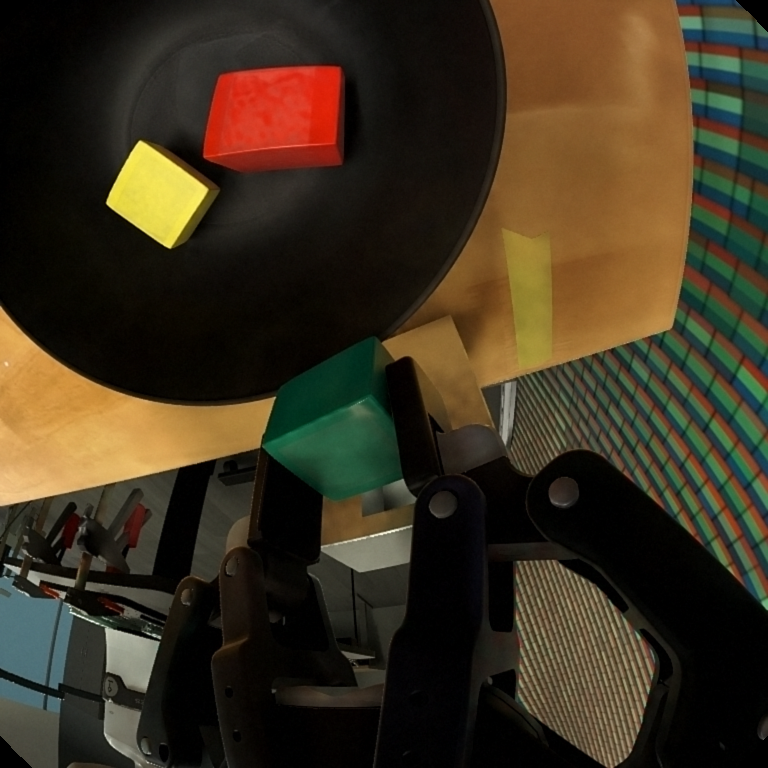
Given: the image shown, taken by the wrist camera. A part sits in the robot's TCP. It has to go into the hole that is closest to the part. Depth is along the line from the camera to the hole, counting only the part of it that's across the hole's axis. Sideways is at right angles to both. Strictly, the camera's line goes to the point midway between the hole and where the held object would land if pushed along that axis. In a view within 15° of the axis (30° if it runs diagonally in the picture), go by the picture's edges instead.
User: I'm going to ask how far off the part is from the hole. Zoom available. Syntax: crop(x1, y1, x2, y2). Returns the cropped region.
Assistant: crop(270, 320, 540, 590)
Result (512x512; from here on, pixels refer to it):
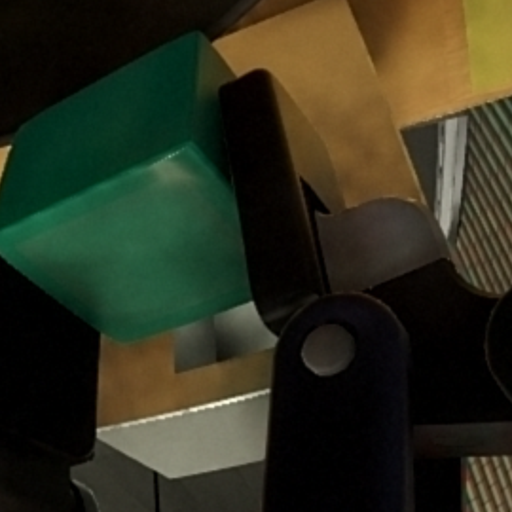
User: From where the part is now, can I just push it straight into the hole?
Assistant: Not yet. Swing the part's rear end 3 degrees right and 6 degrees towards the camera, pivoting on its leading end. Shift the part 3.0 mm right and 2.4 mm away from the camera. Then push it straight in.
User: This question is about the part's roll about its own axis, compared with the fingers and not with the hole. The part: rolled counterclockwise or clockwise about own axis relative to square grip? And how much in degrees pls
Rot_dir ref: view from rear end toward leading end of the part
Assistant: 1 degree clockwise
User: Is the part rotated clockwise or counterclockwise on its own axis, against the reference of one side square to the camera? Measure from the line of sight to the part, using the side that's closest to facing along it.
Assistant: Clockwise
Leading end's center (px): (215, 261)
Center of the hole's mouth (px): (260, 290)
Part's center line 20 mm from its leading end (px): (147, 188)
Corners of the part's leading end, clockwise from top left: (130, 244), (303, 171), (324, 280), (124, 351)
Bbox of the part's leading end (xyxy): [124, 171, 324, 351]
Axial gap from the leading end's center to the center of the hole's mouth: 17.1 mm
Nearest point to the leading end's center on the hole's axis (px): (223, 241)
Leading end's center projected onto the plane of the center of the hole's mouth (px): (254, 308)
